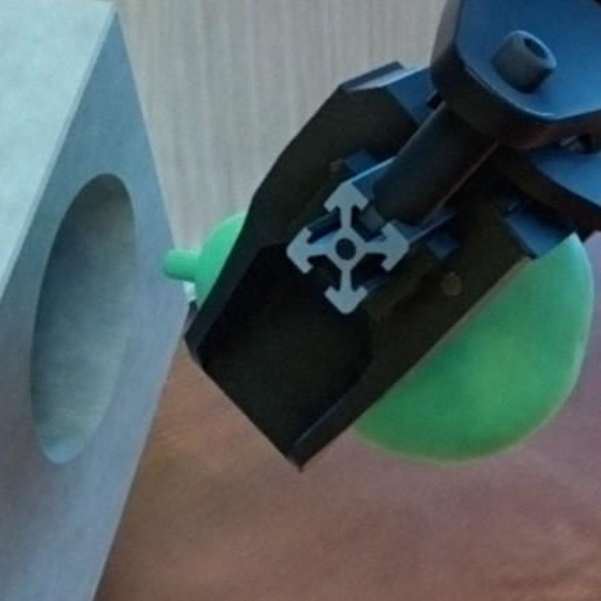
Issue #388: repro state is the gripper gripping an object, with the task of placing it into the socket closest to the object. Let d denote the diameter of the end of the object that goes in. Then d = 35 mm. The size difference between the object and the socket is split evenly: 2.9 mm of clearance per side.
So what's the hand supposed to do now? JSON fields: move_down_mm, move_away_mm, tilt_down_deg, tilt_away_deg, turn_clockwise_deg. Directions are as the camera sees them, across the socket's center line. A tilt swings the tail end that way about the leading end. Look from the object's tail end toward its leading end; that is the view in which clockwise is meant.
{"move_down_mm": 9.7, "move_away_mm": -17.5, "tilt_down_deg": -1, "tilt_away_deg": 7, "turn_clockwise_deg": 0}
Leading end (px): [165, 262]
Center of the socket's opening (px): [87, 318]
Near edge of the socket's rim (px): [35, 313]
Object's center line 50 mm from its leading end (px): [502, 325]
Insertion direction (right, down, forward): [-0.94, -0.18, 0.29]
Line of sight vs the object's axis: 67°
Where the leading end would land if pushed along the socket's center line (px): [136, 257]
